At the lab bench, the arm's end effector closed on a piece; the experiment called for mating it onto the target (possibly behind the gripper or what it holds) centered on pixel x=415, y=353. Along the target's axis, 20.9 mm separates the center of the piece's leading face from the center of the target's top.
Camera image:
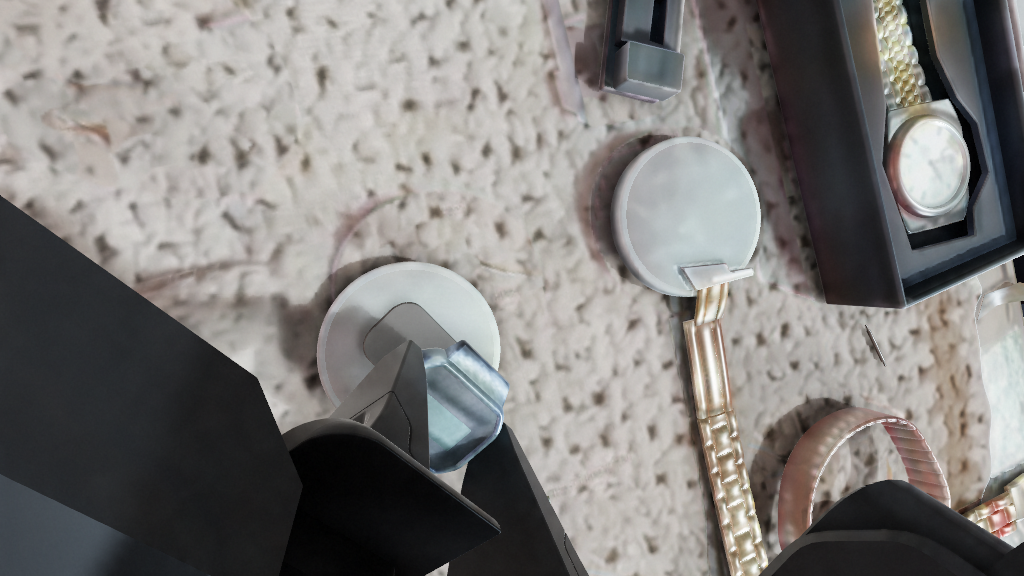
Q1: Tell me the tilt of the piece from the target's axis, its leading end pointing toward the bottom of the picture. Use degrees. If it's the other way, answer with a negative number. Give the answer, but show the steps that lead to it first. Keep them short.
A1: Leading end at (434, 404)
10 mm back along its center line: (440, 427)
If it were straight, that would be at (438, 413)
The difference has a component of 14.3 px toward the bottom of the picture
At about 3.86 px/mm, that's 14.3 / 3.86 = 3.7 mm
Its tail end leans asin(3.7 / 10) = 22° that way, so its leading end points toward the top of the picture
Answer: -22
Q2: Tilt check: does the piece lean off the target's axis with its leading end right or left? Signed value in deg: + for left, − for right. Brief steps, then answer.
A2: Leading end at (434, 404)
10 mm back along its center line: (440, 427)
If it were straight, that would be at (438, 413)
The difference has a component of 1.7 px right
At about 3.89 px/mm, that's 1.7 / 3.89 = 0.4 mm
Its tail end leans asin(0.4 / 10) = 2° that way, so its leading end points left
Answer: 2
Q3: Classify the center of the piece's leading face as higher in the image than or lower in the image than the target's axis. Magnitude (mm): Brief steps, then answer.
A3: Leading end at (434, 404), target at (415, 353)
Gap along the axis ≈ 20.9 mm
Pushed straight on, it lands at (426, 389)
Its miss has a component of 37.0 px toward the bottom of the picture
Scale that way ≈ 3.22 px/mm
Offset = 37.0 / 3.22 = 11.5 mm
Answer: Lower, 11.5 mm
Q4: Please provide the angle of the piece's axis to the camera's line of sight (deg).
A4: 36 deg
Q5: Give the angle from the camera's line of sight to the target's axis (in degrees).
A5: 9 deg
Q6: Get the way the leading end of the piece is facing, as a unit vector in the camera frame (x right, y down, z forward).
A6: [-0.28, -0.39, 0.88]
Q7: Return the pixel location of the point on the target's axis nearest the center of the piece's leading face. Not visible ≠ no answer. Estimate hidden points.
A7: (422, 363)
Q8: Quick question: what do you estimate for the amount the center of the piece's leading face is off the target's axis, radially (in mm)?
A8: 11.9 mm
